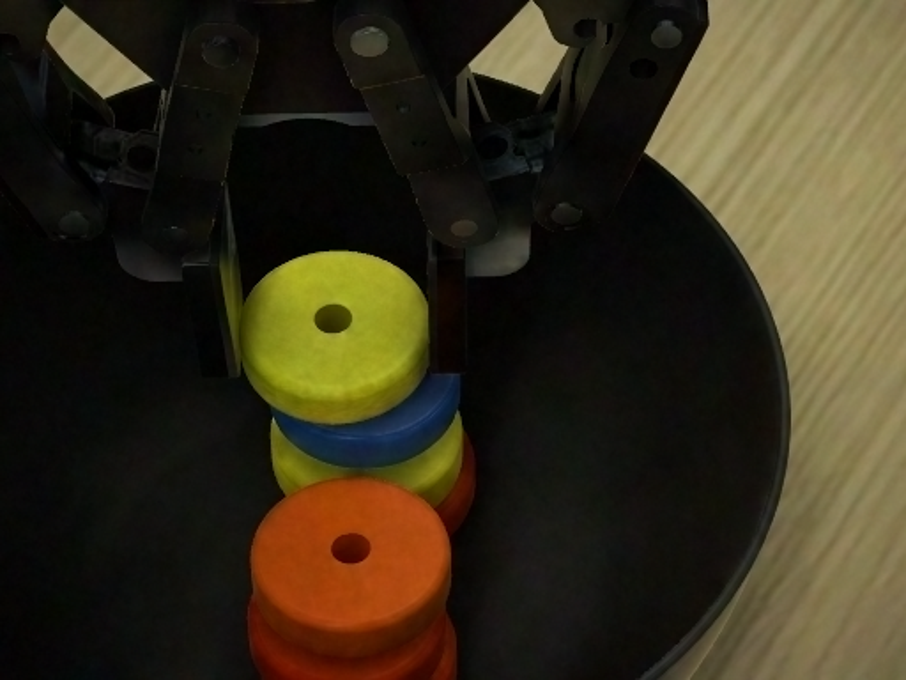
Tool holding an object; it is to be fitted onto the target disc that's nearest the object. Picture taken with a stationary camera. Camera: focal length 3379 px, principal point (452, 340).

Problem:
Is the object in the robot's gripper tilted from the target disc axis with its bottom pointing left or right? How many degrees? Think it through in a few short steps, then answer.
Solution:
Bottom at (337, 352)
10 mm back along its center line: (334, 320)
If it were straight, that would be at (335, 319)
The difference has a component of 1.6 px left
At about 5.22 px/mm, that's 1.6 / 5.22 = 0.3 mm
Its top leans asin(0.3 / 10) = 2° that way, so its bottom points right
=> Right, 2°
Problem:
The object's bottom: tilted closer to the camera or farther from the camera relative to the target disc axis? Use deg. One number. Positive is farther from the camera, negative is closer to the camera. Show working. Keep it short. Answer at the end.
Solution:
If it were straight, the object would be seen about 39° from end-on
It's seen about 39° from end-on
Its top leans 39 - 39 = 0°
=> 0
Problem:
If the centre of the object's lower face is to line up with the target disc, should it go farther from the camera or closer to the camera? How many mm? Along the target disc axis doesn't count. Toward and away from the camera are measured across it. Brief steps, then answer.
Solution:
Bottom at (337, 352), target disc at (363, 363)
Gap along the axis ≈ 1.3 mm
Pushed straight on, it lands at (337, 357)
Its miss has a component of 6.9 px farther from the camera
Scale that way ≈ 3.99 px/mm
Offset = 6.9 / 3.99 = 1.7 mm
=> Closer, 1.7 mm
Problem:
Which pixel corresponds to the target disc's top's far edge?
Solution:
(360, 290)
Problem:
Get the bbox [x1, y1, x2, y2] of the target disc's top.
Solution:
[268, 290, 459, 438]
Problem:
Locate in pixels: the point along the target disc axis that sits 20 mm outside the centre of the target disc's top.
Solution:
(361, 296)
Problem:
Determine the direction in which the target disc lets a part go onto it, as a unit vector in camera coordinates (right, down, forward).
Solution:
[0.00, 0.64, 0.77]
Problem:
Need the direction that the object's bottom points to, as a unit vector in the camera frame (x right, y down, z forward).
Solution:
[0.03, 0.63, 0.78]
